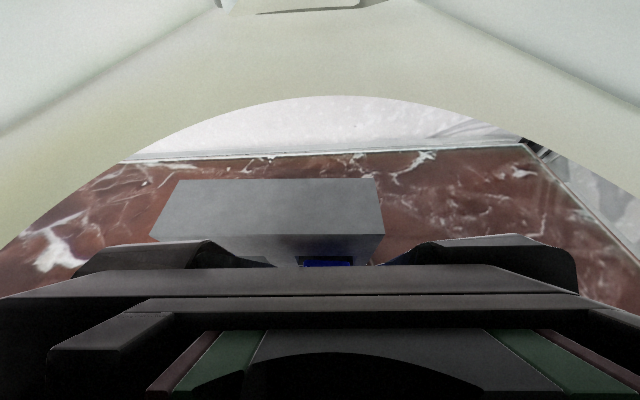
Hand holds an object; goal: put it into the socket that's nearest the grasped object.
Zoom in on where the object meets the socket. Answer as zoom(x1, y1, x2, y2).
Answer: zoom(250, 180, 380, 310)
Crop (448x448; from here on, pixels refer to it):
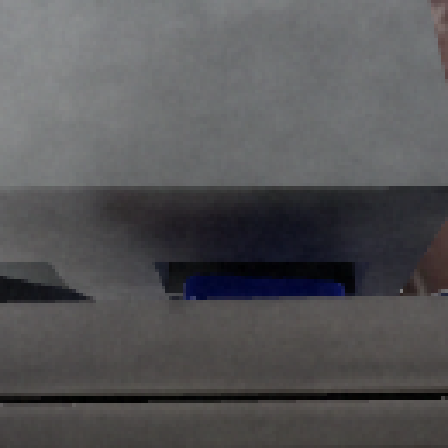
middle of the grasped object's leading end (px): x=262, y=285
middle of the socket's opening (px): x=261, y=279
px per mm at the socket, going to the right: 6.0
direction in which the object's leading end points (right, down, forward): [0.00, -0.82, 0.57]
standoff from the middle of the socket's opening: 0.6 mm
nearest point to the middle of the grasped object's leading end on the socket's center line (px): x=261, y=282
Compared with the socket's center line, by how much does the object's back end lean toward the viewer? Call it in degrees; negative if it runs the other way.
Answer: 0
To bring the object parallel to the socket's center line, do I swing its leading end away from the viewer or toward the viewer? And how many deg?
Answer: 0°
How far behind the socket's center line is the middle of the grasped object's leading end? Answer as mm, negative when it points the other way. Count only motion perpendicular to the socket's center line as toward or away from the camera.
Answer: +1.6
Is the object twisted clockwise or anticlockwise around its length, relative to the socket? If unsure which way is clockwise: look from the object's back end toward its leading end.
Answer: clockwise
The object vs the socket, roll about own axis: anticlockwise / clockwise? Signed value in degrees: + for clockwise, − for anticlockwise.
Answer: +9
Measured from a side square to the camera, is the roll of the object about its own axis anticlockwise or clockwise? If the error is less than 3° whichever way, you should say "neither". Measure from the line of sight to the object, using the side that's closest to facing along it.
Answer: clockwise
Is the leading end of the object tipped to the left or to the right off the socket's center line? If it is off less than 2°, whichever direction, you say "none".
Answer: none
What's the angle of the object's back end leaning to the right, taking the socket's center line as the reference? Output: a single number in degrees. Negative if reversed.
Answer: 0
